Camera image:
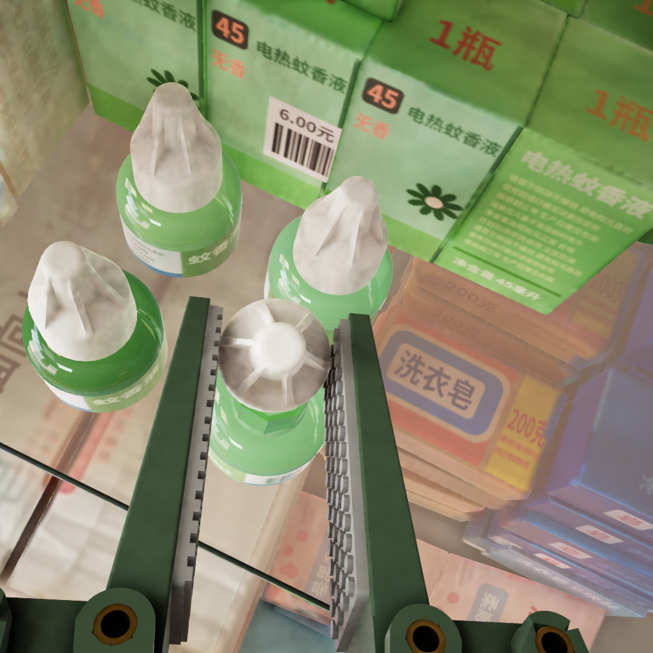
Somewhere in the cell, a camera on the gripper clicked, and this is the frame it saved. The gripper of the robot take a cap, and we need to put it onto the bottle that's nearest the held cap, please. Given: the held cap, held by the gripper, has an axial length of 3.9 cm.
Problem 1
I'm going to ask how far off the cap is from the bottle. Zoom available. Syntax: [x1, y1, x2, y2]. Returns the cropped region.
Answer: [140, 210, 430, 500]
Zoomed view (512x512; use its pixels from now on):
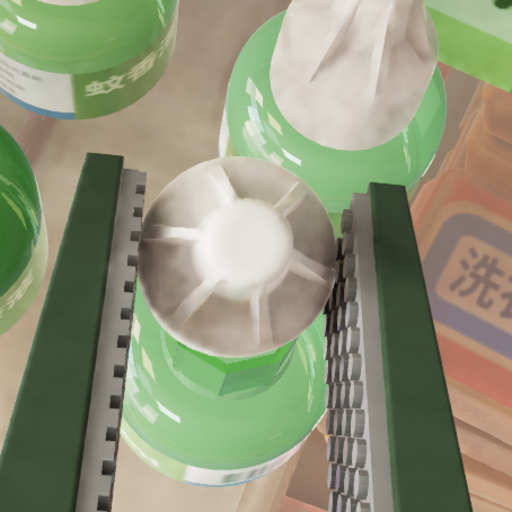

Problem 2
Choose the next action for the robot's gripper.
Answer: Tilt the cap's rear end 13.9° farther from the camera, pivoting on its lower end. Move the cap 2 mm right and 3 mm closer to the camera. Then push it straight on.

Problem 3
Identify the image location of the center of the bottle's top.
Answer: [237, 303]

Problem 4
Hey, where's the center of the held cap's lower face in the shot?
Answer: [233, 262]

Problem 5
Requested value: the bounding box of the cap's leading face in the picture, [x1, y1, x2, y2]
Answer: [137, 168, 327, 357]

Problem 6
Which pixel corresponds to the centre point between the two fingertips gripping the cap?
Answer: [237, 250]

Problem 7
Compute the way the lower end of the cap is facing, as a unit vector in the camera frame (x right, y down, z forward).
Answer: [-0.12, 0.10, 0.99]

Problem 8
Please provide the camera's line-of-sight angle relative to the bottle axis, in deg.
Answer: 16.1°

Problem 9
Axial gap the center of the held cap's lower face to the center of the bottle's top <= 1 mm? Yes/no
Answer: no

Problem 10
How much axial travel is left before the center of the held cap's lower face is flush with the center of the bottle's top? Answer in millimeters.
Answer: 10 mm

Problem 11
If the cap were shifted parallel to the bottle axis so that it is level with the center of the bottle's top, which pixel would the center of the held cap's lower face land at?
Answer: [227, 282]

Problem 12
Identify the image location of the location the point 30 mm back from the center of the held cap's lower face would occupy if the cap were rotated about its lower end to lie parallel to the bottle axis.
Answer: [251, 188]
